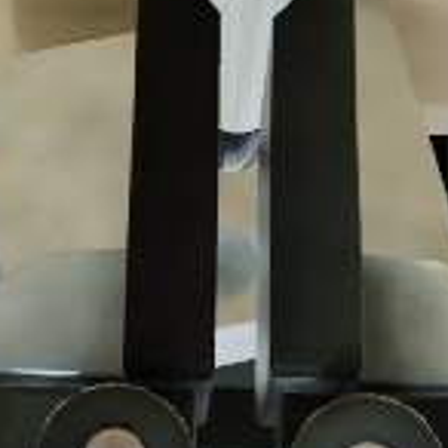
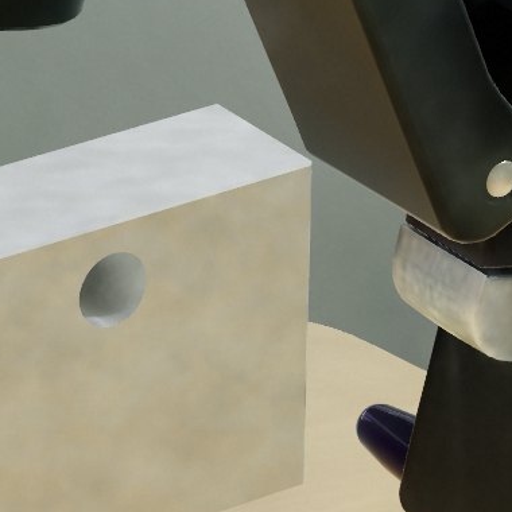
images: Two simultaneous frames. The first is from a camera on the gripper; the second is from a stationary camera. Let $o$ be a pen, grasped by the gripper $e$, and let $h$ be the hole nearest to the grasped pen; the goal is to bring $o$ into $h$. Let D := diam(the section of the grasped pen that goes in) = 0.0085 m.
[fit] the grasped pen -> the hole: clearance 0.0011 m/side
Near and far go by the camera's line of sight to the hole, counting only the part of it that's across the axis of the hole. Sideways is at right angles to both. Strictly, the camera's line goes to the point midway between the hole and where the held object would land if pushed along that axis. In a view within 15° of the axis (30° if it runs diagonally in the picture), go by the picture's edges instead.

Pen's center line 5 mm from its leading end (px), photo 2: (393, 437)
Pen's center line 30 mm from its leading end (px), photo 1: (246, 25)
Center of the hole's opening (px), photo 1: (221, 262)
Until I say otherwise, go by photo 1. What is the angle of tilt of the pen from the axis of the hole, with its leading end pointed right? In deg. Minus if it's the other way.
-1
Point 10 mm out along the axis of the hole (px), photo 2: (156, 319)
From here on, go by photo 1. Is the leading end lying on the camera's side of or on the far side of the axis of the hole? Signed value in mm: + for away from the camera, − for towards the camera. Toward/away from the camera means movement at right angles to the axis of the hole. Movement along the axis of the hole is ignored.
-4.9
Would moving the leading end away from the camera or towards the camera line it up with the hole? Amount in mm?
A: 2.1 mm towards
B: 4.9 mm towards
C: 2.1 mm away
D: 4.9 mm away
D
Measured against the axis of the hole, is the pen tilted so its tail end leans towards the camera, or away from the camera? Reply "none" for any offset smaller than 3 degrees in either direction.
none
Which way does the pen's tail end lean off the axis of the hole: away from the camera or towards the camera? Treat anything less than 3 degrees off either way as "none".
none
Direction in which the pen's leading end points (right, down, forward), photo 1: [-0.07, 0.42, 0.91]
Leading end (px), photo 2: (369, 420)
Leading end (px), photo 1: (231, 152)
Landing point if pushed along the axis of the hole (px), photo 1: (219, 294)
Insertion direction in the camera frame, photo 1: [-0.06, 0.42, 0.91]
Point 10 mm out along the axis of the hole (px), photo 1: (223, 239)
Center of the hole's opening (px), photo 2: (113, 289)
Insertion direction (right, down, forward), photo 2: [-0.52, -0.39, 0.77]
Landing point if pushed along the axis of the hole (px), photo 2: (122, 255)
